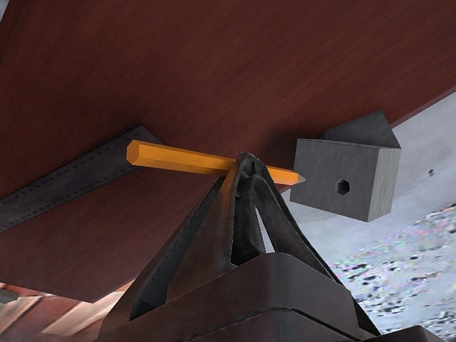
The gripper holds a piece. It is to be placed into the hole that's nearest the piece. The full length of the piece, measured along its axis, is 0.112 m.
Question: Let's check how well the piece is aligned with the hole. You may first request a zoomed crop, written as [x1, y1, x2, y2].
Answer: [290, 130, 400, 240]
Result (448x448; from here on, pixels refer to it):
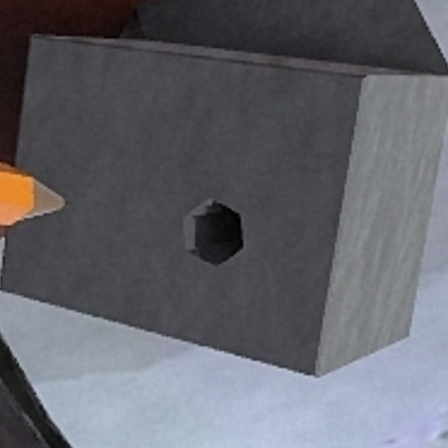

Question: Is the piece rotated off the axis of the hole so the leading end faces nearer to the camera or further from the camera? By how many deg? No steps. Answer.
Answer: further, 3°

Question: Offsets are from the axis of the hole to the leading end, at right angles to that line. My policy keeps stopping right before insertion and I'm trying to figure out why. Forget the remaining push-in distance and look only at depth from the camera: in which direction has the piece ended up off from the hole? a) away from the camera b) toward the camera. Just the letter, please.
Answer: a

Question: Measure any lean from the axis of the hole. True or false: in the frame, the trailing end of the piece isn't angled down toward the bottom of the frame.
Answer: True

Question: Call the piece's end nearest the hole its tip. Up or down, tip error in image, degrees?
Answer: Down 8°

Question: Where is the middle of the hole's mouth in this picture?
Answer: (212, 232)

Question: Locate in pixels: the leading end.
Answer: (72, 205)

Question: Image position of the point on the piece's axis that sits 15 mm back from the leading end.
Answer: (17, 196)

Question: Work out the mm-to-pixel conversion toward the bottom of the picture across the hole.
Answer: 6.7

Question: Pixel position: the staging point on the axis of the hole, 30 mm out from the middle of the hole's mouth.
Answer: (118, 251)

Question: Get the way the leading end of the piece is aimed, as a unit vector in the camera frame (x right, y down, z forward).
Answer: [0.66, 0.10, 0.75]

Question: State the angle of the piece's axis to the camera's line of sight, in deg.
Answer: 28°

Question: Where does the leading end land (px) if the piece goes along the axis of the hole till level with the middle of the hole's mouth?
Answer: (164, 192)
